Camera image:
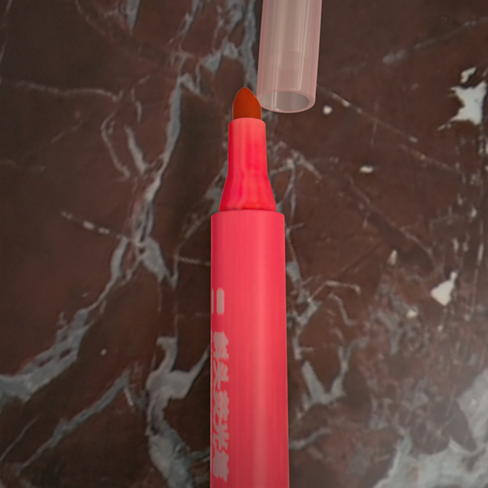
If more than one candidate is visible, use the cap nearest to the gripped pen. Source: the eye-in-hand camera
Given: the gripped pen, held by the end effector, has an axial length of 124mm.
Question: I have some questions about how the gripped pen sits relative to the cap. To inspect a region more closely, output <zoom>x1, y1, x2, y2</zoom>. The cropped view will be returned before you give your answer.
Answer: <zoom>100, 0, 360, 260</zoom>
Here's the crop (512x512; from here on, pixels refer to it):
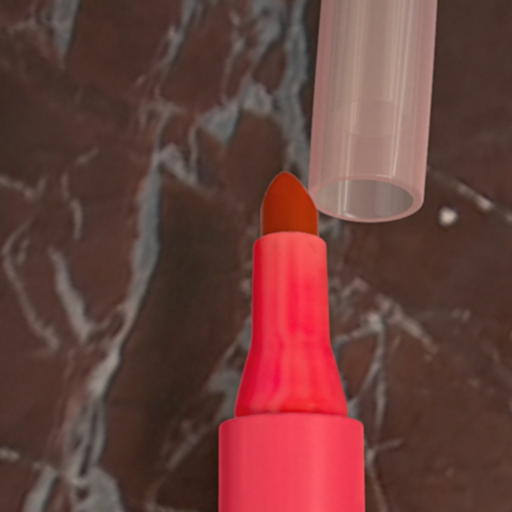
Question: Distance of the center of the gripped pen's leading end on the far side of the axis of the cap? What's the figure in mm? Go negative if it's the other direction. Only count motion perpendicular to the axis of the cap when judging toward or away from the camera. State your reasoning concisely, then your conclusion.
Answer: Leading end at (289, 180), cap at (364, 200)
Gap along the axis ≈ 5.4 mm
Pushed straight in, it lands at (293, 132)
Its miss has a component of 63.0 px to the near side
Scale that way ≈ 3.83 px/mm
Offset = 63.0 / 3.83 = 16.4 mm
So: -16.4
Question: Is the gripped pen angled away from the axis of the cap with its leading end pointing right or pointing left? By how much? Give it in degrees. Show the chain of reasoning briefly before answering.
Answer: Leading end at (289, 180)
30 mm back along its center line: (291, 462)
If it were straight, that would be at (267, 461)
The difference has a component of 24.1 px right
At about 9.77 px/mm, that's 24.1 / 9.77 = 2.5 mm
Its rear end leans asin(2.5 / 30) = 5° that way, so its leading end points left
So: 5° left
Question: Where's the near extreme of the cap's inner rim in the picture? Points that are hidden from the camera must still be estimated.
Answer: (368, 180)
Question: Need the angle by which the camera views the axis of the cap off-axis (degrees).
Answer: 67
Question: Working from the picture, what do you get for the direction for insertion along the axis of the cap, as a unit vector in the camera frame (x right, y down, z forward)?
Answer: [0.08, -0.99, 0.10]
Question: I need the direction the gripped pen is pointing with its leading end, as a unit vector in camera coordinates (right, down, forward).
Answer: [-0.01, -0.99, 0.11]
